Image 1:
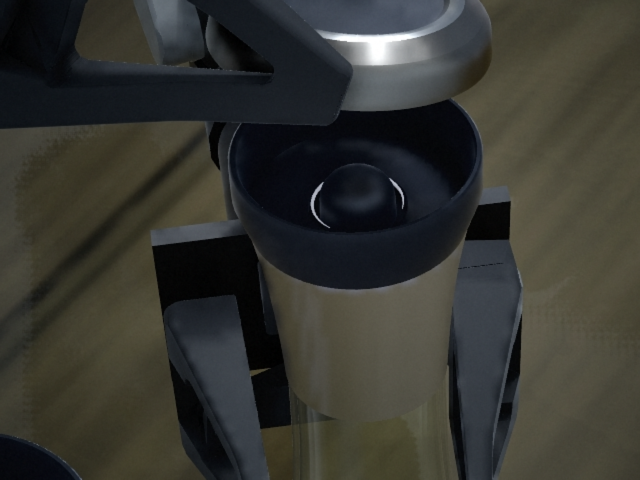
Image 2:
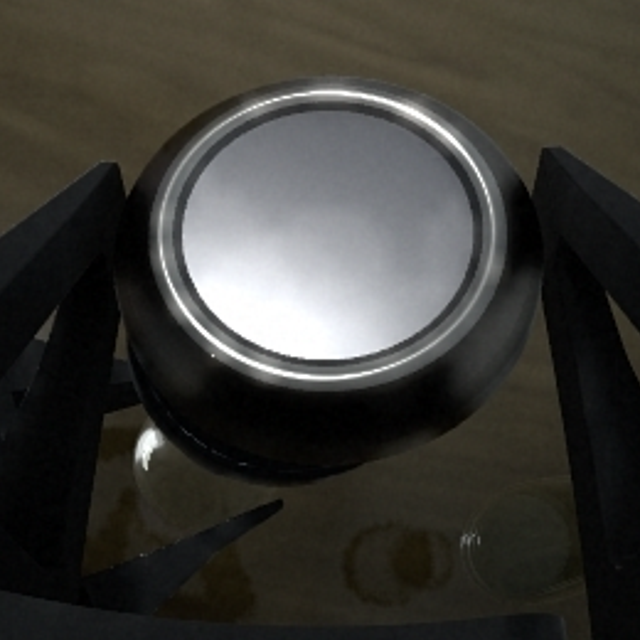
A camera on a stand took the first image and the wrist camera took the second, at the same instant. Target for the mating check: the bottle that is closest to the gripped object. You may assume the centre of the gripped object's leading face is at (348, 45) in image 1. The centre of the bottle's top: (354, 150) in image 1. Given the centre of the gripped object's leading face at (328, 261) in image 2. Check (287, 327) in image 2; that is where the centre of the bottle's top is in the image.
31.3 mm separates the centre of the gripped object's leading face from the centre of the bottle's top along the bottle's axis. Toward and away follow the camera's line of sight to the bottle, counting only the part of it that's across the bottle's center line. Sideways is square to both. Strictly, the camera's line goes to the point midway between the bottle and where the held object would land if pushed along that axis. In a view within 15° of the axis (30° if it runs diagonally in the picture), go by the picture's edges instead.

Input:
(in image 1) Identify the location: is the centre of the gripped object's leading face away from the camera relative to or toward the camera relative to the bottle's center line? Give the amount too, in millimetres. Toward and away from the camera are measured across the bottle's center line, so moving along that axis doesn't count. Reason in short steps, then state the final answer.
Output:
Image 1: lower end at (348, 45), bottle at (354, 150)
Image 2: lower end at (328, 261), bottle at (287, 327)
Let g be the gap along the axis, d the offset away from image 1's camera, and s the offset to the right in image 1
s ≈ -0.1 mm
In image 1 it looks 23.6 mm out along the axis: 0.76 g + 0.65 d = 23.6
In image 2 it looks 11.9 mm out along the axis: 0.37 g - 0.68 d + 0.63 s = 11.9
Solving: g = 31.5 mm, d = -0.5 mm
Answer: Toward, 0.5 mm
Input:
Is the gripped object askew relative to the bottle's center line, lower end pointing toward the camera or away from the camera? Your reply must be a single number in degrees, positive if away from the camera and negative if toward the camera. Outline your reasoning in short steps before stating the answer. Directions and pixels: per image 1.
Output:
If it were straight, the gripped object would be seen about 52° from end-on
It's seen about 64° from end-on
Its tail end leans 64 - 52 = 12° away from the camera, so its lower end points toward the camera
Answer: -12
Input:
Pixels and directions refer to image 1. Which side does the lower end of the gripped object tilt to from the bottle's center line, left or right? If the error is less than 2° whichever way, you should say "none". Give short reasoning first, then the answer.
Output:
Lower end at (348, 45)
10 mm back along its center line: (352, 4)
If it were straight, that would be at (346, 9)
The difference has a component of 5.5 px right
At about 4.53 px/mm, that's 5.5 / 4.53 = 1.2 mm
Its tail end leans asin(1.2 / 10) = 7° that way, so its lower end points left
Answer: Left
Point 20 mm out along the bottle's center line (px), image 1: (351, 83)
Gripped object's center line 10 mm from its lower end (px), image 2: (327, 230)
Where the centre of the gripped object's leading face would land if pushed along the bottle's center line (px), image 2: (290, 327)
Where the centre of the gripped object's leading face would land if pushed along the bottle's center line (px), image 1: (354, 152)
